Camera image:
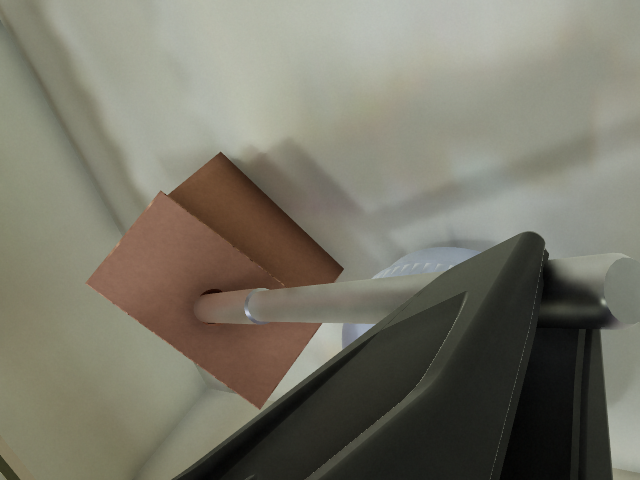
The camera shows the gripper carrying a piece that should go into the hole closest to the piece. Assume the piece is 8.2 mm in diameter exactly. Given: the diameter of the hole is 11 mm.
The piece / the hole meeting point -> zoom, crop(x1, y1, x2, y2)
crop(160, 260, 260, 360)
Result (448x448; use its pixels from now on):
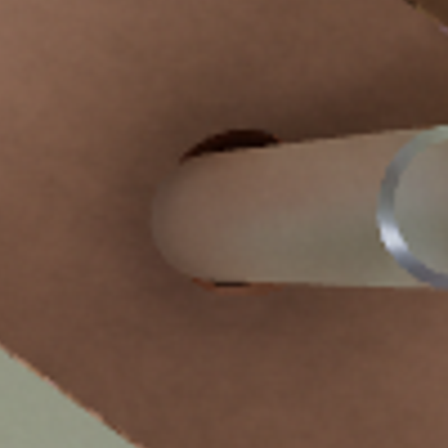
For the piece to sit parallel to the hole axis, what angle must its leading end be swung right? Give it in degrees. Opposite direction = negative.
+11
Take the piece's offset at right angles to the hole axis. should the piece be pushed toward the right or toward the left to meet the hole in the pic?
toward the right
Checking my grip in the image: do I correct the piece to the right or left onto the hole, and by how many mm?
Right, 2.1 mm
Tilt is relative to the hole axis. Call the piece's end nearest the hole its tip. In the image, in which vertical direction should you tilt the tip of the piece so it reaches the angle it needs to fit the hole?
Up
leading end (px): (212, 217)
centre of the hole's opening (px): (244, 213)
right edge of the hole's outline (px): (329, 212)
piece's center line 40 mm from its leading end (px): (398, 209)
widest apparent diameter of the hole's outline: 172 px
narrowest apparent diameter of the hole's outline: 166 px
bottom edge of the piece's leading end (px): (212, 280)
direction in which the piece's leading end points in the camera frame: [-0.40, 0.10, 0.91]
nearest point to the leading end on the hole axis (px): (245, 214)
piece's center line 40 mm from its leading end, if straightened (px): (256, 252)
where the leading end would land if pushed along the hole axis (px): (211, 216)
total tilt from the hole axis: 11°
